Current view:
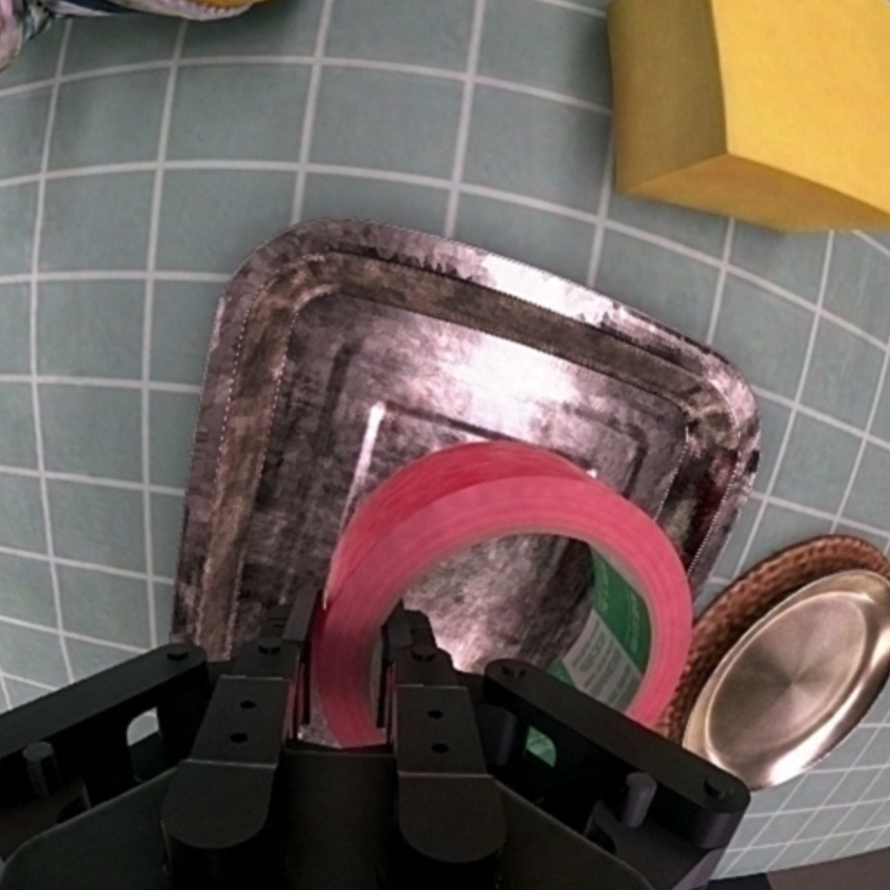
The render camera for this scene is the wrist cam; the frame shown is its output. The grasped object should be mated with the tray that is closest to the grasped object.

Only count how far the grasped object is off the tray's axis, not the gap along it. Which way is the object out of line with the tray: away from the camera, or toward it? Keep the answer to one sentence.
It is out of line toward the camera.

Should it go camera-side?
No.

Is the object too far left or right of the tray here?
right

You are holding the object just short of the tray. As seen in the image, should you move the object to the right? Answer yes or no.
No

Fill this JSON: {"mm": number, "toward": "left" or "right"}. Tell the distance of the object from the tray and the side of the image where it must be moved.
{"mm": 21.7, "toward": "left"}

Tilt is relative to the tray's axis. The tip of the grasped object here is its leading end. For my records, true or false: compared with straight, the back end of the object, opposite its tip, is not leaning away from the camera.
True

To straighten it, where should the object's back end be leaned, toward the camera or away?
It should be leaned away from the camera.

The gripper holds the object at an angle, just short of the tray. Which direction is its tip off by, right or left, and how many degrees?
Left, 4.2 degrees

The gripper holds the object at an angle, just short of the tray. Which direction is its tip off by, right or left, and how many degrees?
Left, 4.2 degrees
